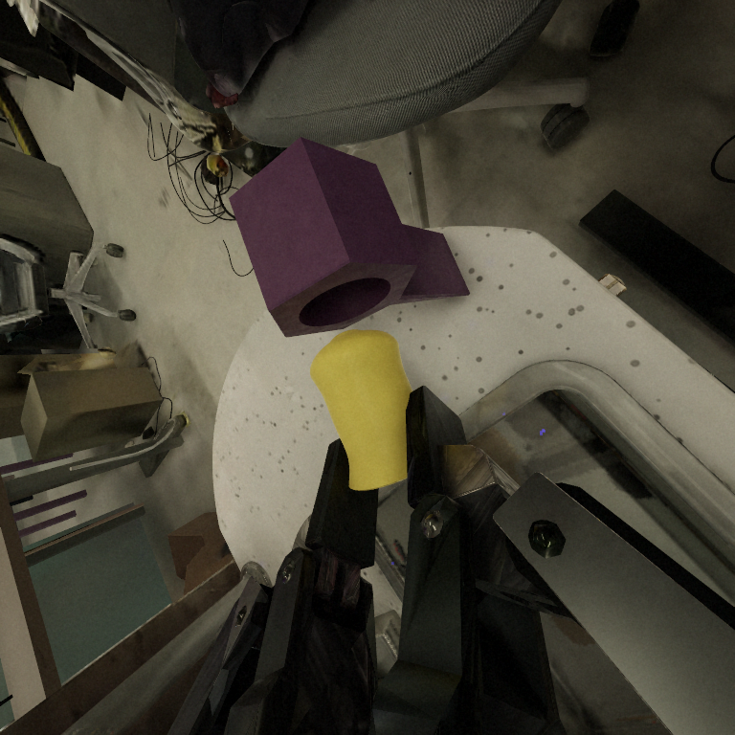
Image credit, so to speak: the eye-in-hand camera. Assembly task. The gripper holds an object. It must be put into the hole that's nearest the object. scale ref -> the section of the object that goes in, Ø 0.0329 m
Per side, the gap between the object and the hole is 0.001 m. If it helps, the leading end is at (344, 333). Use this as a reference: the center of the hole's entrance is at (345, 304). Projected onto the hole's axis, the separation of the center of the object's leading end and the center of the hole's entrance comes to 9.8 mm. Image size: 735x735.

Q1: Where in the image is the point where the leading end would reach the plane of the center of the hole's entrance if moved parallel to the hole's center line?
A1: (335, 309)
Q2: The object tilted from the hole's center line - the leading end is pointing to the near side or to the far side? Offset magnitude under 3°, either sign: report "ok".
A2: ok
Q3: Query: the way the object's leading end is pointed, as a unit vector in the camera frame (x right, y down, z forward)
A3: [-0.37, -0.92, 0.12]
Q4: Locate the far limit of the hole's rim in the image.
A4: (350, 318)
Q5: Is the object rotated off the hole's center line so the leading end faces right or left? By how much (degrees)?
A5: 0°
